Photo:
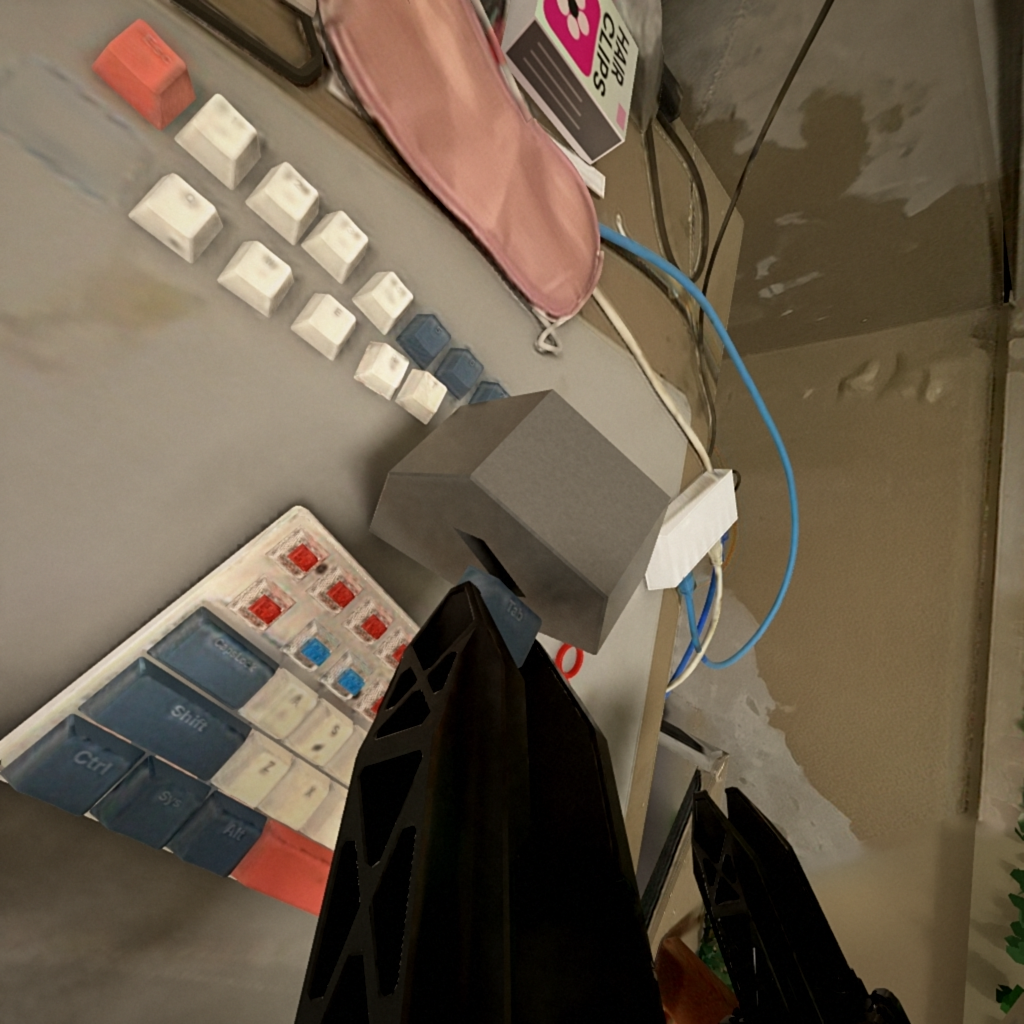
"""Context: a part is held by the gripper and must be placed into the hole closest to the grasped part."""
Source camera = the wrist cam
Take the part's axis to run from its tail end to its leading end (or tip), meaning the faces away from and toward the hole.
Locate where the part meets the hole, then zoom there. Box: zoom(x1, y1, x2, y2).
zoom(370, 430, 640, 700)
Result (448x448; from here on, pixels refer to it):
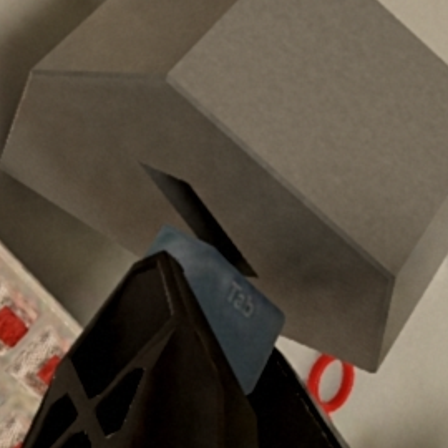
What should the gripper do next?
Swing the part's tail end 8° left and 2° toward the camera, pivoting on its leading end. Shift the part 8.7 mm left and 4.6 mm away from the camera. Then slide it straight in.
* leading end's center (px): (234, 273)
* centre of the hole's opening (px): (204, 226)
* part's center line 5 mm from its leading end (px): (219, 300)
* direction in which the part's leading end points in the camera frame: [0.48, -0.78, 0.40]
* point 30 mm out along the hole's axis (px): (85, 373)
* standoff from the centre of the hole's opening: 4.4 mm
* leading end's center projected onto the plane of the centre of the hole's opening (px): (250, 252)
